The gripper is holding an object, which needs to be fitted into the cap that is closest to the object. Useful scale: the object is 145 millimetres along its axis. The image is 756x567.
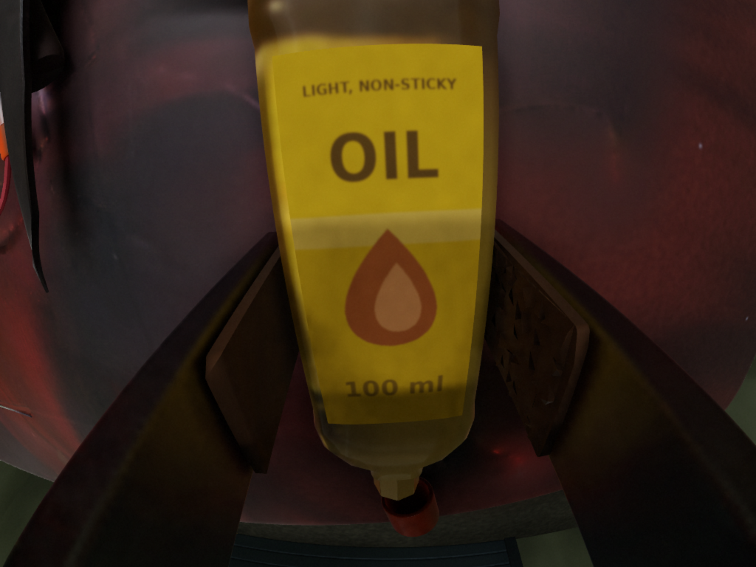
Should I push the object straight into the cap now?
Not yet. Swing the object's rear end 10° to the left and 6° away from the viewer, pivoting on its leading end. Move the object 1.7 mm to the right and 1.2 mm away from the viewer. Then push it straight in.
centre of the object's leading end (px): (396, 481)
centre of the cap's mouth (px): (406, 495)
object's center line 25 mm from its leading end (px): (395, 440)
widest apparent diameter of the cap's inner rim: 45 px
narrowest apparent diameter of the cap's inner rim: 36 px
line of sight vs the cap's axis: 33°
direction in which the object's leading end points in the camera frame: [0.05, 0.88, 0.46]
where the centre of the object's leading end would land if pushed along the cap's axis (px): (403, 499)
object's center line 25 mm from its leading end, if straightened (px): (379, 438)
